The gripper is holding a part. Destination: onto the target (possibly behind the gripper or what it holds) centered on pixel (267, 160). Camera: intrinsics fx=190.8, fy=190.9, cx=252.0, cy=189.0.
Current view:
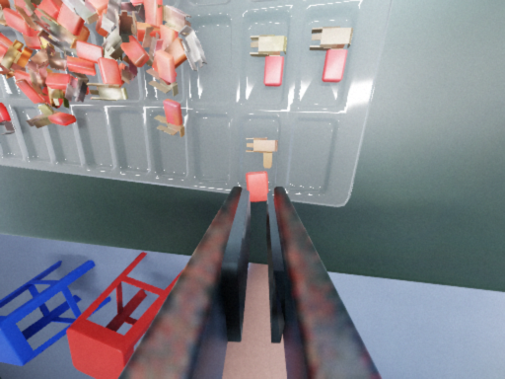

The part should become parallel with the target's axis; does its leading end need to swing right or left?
right

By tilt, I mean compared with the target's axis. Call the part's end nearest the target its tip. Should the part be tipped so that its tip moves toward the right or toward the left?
Its tip should move toward the right.

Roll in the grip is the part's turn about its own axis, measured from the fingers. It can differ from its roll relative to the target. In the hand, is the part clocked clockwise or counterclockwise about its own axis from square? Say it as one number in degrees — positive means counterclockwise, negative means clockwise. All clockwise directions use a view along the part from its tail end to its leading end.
4

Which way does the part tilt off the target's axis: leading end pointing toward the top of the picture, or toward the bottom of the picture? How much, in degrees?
2° up

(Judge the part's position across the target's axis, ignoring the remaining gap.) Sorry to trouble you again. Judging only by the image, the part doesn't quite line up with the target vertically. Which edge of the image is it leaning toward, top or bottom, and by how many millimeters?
Bottom, 5.8 mm

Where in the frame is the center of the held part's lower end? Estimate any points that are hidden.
(257, 184)

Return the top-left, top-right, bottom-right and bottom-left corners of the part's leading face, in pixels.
(246, 171), (267, 170), (268, 197), (248, 198)

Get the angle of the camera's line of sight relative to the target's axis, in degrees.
12

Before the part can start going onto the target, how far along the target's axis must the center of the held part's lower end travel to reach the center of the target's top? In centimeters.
Can't tell exactly from nearly end-on: probably 1.80 to 2.90 cm. A side view would settle it.

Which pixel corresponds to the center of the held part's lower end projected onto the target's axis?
(257, 170)

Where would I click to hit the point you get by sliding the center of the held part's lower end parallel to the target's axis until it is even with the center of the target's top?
(267, 171)
